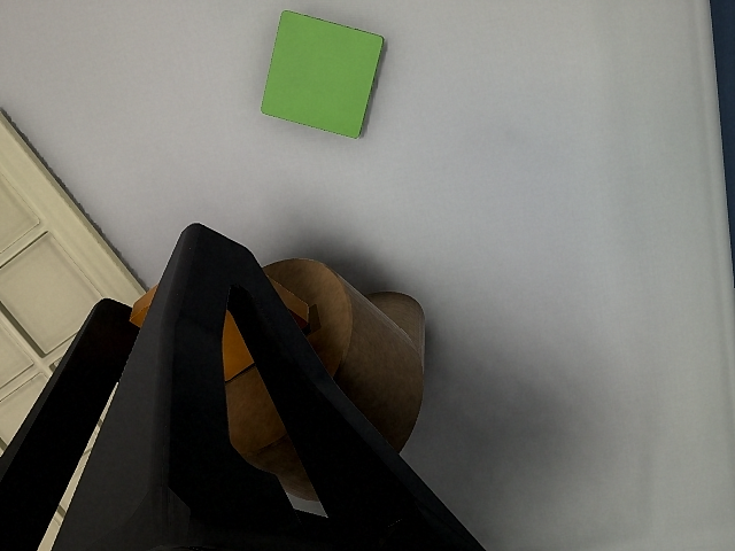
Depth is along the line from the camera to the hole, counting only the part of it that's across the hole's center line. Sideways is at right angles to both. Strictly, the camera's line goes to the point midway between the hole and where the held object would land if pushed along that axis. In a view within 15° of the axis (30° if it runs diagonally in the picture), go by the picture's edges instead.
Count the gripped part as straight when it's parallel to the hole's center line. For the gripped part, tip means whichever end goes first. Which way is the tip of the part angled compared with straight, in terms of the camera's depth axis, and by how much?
Toward the camera, 12.5°
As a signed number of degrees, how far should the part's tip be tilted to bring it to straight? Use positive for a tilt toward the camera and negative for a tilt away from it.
-12.5°
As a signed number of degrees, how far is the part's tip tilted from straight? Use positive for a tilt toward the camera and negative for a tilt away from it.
+12.5°
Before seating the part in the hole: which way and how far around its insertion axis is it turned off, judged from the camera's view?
clockwise 4.3°
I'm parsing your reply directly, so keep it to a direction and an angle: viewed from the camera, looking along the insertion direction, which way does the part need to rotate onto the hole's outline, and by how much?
counterclockwise 4.3°
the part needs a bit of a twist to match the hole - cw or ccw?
ccw
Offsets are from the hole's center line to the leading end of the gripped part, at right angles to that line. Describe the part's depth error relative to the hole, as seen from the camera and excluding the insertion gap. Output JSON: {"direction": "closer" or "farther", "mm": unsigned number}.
{"direction": "closer", "mm": 4.3}
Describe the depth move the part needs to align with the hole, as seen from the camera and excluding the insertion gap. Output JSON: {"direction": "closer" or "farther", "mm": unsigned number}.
{"direction": "farther", "mm": 4.3}
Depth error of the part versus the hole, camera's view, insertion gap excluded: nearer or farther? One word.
nearer
